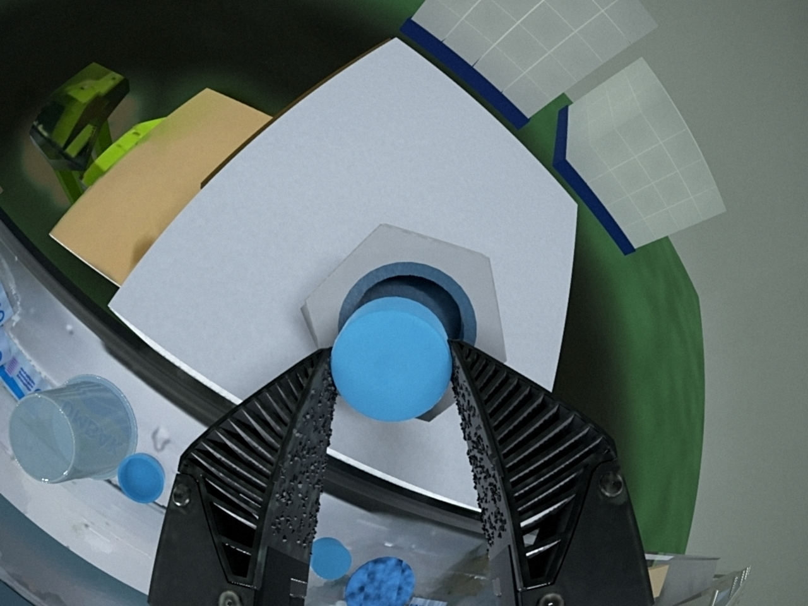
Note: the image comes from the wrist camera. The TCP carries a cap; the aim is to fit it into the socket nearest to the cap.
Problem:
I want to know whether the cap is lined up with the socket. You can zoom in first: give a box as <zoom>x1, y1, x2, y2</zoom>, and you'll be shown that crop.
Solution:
<zoom>290, 210, 510, 430</zoom>
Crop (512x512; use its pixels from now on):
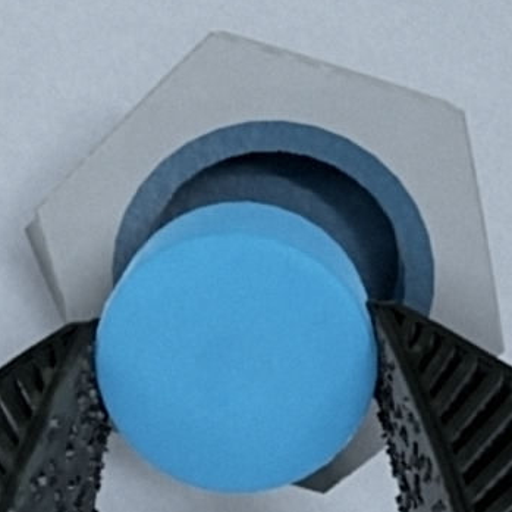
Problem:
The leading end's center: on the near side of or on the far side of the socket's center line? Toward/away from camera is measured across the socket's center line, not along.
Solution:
far side
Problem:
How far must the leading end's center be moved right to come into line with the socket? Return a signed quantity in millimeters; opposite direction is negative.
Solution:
3
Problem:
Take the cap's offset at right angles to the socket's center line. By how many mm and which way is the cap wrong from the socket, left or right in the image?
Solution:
3 mm left
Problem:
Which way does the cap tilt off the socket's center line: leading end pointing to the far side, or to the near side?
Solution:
far side
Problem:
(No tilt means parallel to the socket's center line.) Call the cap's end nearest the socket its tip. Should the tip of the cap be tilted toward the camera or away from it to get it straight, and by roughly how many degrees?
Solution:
Toward the camera, 4.1°
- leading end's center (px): (241, 329)
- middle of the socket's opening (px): (271, 283)
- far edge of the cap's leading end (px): (219, 443)
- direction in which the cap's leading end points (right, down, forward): [0.03, -0.16, 0.99]
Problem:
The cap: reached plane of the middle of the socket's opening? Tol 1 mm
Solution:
no
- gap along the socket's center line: 13 mm
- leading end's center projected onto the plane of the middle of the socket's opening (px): (249, 297)
